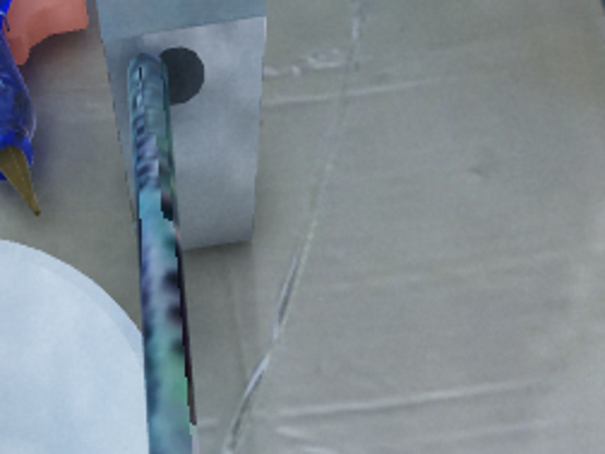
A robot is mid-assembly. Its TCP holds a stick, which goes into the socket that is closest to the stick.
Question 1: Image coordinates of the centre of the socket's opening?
x=176, y=77
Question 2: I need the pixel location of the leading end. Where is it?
x=147, y=73
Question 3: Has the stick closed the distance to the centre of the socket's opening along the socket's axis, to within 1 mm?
yes
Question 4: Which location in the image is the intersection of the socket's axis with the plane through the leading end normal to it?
x=176, y=79
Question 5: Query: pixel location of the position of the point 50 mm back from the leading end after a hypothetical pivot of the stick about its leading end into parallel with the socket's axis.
x=172, y=236
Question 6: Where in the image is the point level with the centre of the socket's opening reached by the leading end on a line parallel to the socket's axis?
x=146, y=71
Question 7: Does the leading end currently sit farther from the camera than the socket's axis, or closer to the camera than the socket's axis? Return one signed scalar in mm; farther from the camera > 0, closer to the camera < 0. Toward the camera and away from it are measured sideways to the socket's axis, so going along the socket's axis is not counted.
-3.1
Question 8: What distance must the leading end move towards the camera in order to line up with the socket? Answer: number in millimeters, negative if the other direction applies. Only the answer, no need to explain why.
-3.1
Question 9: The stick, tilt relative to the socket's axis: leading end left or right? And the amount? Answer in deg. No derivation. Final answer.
right, 3 degrees
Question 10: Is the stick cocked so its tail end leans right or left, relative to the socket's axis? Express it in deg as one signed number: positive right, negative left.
-3
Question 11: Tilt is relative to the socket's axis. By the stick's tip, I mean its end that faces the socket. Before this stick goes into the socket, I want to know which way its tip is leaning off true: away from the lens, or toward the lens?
Away from the lens
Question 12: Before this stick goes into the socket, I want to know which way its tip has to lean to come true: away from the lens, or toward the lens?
Toward the lens
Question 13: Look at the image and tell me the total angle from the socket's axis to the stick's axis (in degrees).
4 degrees
